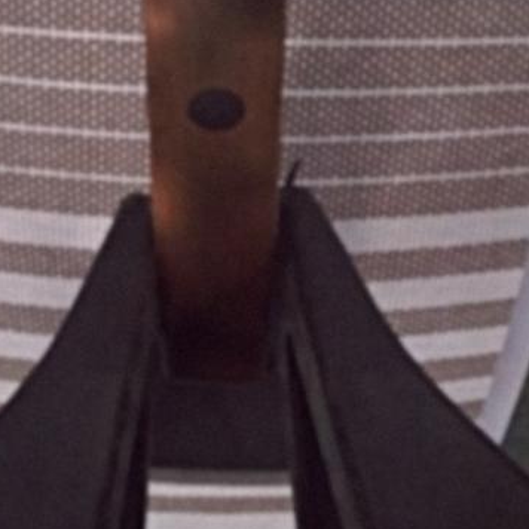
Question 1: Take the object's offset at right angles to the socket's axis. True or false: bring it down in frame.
False

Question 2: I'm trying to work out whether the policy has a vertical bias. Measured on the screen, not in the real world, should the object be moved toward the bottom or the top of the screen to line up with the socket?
Top

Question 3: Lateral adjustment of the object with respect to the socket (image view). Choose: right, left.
Right

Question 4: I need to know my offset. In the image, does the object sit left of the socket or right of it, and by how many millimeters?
Left of it, 2.4 mm

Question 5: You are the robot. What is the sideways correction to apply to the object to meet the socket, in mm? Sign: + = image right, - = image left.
+2.4 mm

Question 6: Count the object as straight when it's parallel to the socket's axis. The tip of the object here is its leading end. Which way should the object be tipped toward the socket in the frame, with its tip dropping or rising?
rising

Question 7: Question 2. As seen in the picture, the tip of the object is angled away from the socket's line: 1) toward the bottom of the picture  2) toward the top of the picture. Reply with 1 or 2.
1

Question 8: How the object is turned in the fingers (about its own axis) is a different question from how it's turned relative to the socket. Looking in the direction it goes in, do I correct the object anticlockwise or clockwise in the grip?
anticlockwise
